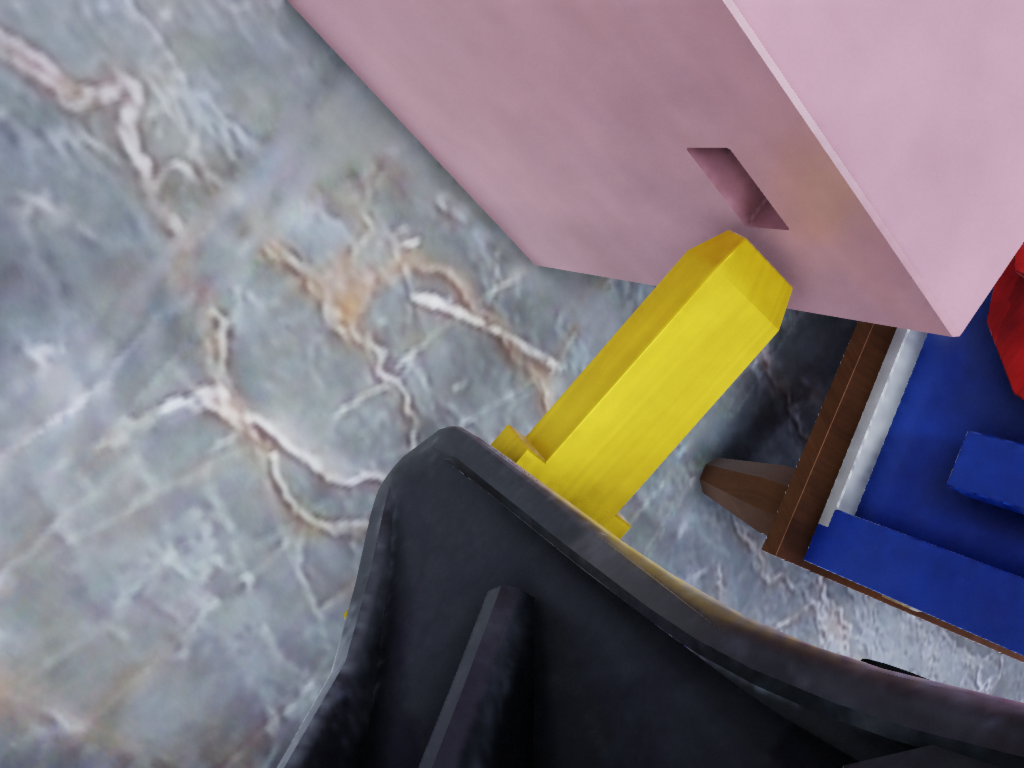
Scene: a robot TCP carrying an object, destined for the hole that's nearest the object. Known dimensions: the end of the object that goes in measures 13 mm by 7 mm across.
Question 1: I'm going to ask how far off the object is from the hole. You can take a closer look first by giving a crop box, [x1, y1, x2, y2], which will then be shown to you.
[380, 60, 920, 600]
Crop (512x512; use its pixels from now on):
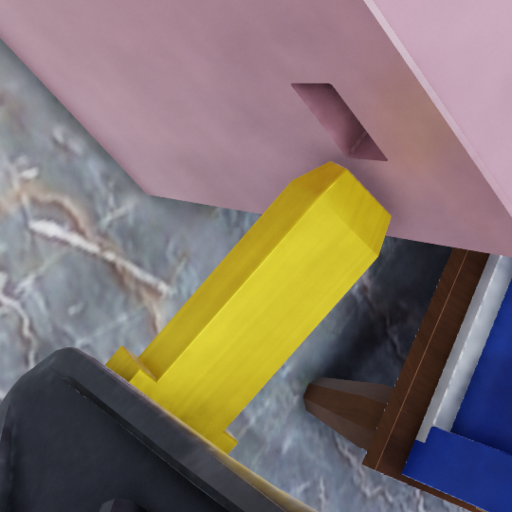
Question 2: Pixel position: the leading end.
(361, 188)
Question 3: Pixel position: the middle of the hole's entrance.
(339, 122)
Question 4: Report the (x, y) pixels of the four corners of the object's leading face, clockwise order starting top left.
(326, 156), (347, 166), (397, 219), (375, 207)
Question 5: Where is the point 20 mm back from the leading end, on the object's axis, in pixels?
(255, 309)
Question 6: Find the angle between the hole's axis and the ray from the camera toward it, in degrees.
64°
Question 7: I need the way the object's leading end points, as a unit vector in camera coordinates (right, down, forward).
[0.65, -0.75, -0.08]
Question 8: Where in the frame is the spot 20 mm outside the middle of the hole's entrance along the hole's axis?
(245, 247)
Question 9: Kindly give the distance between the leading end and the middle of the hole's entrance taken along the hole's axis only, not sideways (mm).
4.1 mm
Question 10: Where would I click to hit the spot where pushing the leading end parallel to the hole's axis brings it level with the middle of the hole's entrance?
(380, 163)
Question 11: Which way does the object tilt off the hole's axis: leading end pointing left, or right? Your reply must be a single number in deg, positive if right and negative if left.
5
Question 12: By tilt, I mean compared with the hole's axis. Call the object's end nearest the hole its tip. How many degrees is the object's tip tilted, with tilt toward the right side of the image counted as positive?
5°
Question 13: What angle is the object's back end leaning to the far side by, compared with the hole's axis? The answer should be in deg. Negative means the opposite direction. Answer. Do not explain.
15
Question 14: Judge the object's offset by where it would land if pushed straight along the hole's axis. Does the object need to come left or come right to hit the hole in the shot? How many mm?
Left, 7.1 mm
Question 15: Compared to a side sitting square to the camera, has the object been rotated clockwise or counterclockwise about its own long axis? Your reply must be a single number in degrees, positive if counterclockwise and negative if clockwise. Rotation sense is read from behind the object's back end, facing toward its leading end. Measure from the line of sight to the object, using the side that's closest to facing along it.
-36
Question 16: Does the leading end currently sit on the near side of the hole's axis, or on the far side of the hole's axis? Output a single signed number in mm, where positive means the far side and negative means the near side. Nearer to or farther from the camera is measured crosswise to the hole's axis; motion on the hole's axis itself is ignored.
2.8
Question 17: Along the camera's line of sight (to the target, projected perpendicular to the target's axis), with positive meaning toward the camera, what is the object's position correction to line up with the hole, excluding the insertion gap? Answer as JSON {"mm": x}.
{"mm": 2.8}
